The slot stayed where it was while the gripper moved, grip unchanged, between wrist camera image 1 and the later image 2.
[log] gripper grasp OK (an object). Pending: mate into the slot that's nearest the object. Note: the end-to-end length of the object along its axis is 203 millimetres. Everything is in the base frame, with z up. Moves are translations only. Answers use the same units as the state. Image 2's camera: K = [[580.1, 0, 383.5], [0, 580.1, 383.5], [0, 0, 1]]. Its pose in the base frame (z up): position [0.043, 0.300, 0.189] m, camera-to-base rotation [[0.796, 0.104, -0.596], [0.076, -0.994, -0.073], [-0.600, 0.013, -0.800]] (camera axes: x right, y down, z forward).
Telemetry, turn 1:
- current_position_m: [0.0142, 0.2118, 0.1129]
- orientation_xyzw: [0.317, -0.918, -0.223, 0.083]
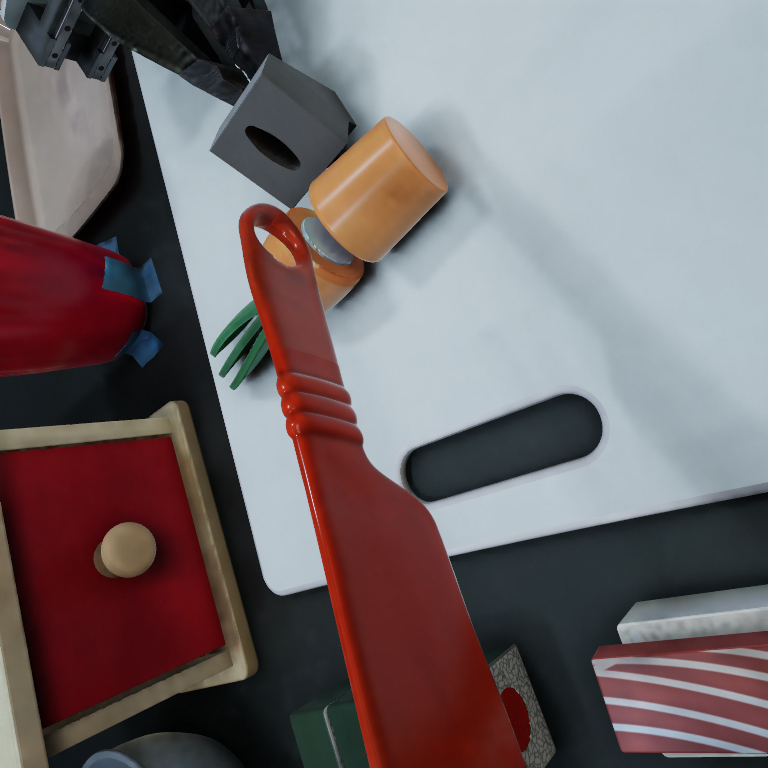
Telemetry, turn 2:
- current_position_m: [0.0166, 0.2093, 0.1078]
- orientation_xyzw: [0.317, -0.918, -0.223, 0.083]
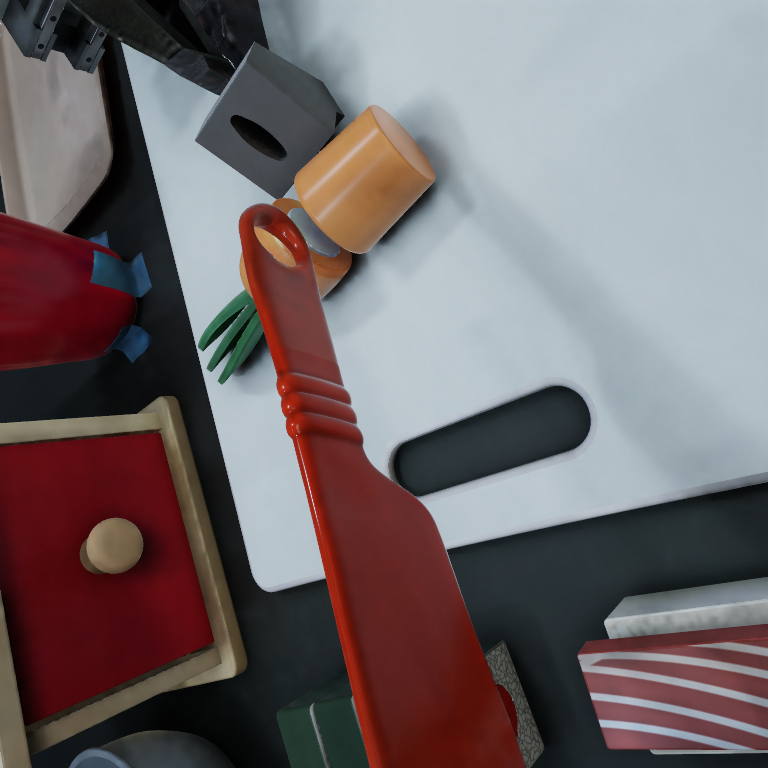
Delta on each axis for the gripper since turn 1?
[0.0024, -0.0025, -0.0051]
